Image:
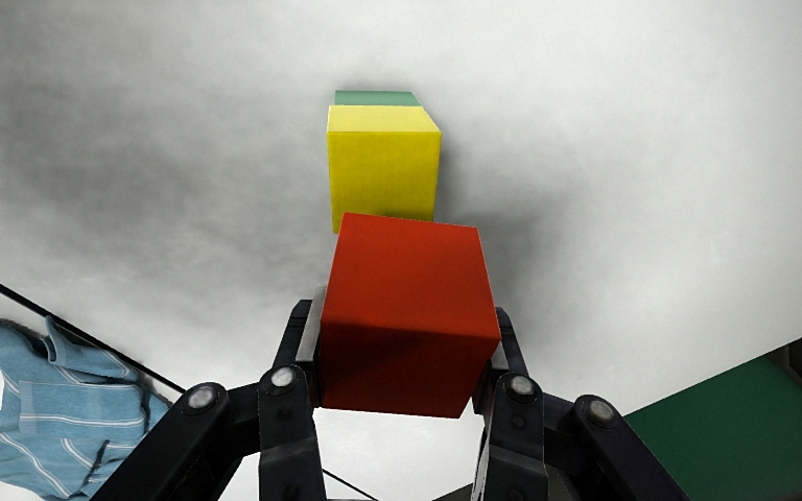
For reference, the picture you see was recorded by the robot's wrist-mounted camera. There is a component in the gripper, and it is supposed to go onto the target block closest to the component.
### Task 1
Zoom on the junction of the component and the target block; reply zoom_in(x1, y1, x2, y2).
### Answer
zoom_in(170, 41, 630, 501)
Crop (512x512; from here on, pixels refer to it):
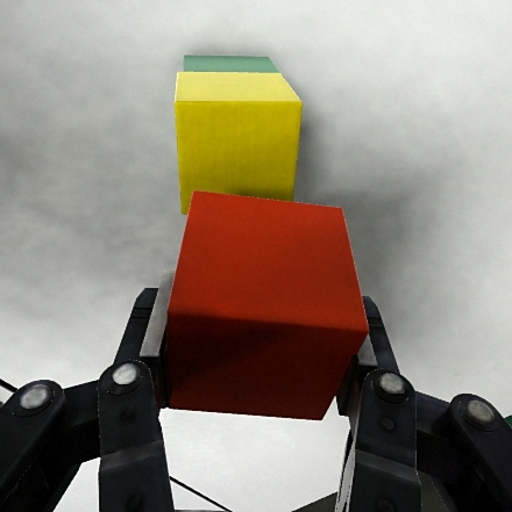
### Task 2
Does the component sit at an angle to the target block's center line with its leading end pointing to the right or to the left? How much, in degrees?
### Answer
10 deg right
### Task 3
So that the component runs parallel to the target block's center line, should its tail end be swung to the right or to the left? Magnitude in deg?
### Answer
10 deg right
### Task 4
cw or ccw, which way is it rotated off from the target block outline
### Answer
cw
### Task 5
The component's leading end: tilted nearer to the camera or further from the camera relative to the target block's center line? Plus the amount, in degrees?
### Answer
7 deg nearer
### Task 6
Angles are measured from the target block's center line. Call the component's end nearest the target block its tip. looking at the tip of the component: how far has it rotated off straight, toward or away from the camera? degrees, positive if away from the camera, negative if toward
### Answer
-7°
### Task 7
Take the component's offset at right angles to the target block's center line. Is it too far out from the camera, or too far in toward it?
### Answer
Too far out from the camera, 18.8 mm.
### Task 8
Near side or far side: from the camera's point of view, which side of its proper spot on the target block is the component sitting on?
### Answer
Far side
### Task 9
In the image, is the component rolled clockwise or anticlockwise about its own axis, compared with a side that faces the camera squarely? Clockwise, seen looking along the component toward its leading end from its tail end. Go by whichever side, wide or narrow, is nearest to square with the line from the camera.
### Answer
Clockwise
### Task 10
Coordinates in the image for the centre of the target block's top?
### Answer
[239, 162]
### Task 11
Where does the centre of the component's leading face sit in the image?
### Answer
[258, 251]
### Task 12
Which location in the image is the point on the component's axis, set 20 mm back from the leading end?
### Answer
[258, 294]
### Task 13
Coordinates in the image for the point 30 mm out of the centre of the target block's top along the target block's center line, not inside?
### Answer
[247, 197]
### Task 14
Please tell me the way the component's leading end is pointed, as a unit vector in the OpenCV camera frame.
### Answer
[0.02, -0.66, 0.75]
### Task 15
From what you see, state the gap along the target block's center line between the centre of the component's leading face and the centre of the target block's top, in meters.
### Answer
0.0376
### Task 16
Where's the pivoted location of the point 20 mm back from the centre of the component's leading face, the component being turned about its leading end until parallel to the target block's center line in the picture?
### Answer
[267, 287]
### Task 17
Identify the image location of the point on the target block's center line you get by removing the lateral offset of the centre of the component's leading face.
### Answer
[249, 207]
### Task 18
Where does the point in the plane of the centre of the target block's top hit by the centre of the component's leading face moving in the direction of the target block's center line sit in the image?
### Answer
[247, 201]
